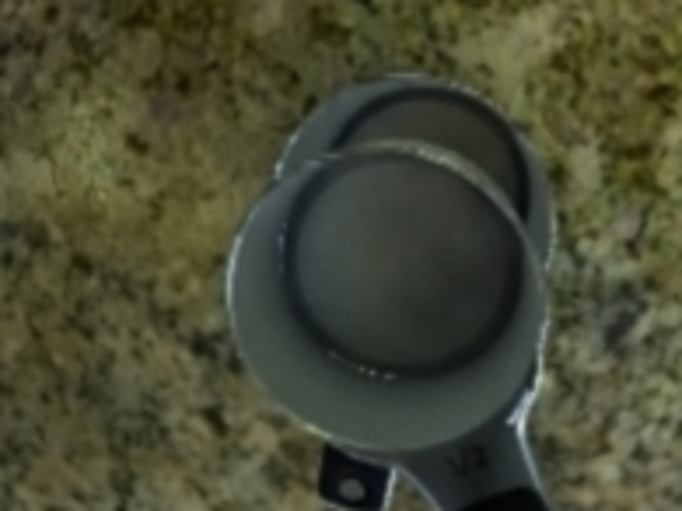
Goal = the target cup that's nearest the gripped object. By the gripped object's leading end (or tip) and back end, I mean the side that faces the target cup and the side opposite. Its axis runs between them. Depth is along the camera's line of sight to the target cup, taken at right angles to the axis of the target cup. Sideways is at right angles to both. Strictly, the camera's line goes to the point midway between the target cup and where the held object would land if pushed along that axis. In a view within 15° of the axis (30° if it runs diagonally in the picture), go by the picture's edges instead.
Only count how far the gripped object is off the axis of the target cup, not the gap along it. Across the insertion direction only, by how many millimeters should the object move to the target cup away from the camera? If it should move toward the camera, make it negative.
-4.1 mm
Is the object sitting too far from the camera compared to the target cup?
Yes
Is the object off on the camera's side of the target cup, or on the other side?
the other side
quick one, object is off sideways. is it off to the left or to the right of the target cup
to the right
